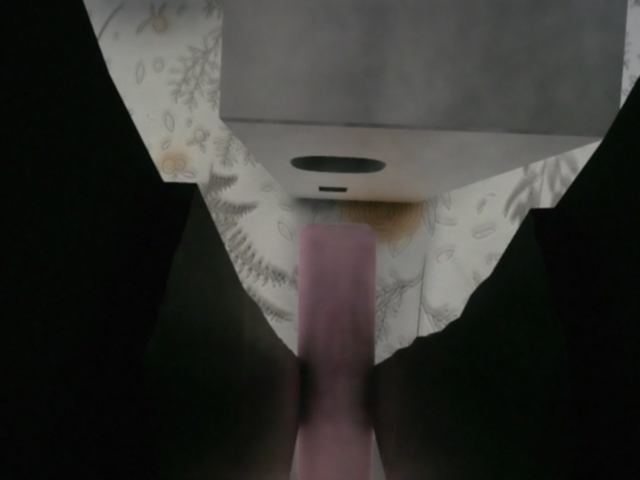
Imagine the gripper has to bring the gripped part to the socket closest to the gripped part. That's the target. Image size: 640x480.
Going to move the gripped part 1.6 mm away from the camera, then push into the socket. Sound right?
Not yet. That move goes the wrong way. Swing the gripped part's rear end 4° towards the camera, pivoting on its leading end. Move the gripped part 1.6 mm towards the camera. Then push it straight in.
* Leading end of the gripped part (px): x=337, y=223
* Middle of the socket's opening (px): x=337, y=165
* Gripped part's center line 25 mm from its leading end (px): x=336, y=305
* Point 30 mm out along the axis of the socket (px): x=332, y=269
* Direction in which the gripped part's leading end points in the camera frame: [0.01, -1.00, -0.09]
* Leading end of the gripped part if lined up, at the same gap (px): x=334, y=222
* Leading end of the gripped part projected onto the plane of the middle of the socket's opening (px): x=340, y=167
